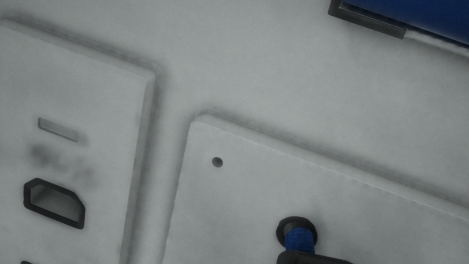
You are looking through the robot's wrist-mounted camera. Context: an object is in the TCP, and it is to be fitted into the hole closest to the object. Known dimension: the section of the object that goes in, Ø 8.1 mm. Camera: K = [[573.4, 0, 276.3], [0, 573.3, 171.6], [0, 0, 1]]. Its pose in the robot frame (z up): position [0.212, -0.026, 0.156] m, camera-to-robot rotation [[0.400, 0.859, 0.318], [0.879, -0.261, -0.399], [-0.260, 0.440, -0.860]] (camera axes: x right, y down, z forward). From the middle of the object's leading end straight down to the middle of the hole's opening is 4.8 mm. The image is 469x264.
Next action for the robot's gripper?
Tilt the object's tail end 19 degrees left and 3 degrees to the near side, pivoting on its leading end. Shift the object 0.9 mm left and 2.9 mm to the far side. Then slide it straight in.
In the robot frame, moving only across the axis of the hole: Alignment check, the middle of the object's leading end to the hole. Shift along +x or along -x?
+x
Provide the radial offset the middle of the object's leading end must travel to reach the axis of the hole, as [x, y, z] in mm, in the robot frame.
[1.5, -2.6, 0.0]
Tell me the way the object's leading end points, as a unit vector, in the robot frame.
[-0.26, -0.20, -0.94]
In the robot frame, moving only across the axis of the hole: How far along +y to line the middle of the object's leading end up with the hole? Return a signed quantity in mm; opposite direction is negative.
-2.6
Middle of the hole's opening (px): (296, 234)
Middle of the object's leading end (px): (298, 237)
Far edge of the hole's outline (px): (292, 245)
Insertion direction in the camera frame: [0.26, -0.44, 0.86]
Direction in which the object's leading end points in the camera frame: [-0.03, -0.59, 0.81]
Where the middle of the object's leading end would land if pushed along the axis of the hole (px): (302, 228)
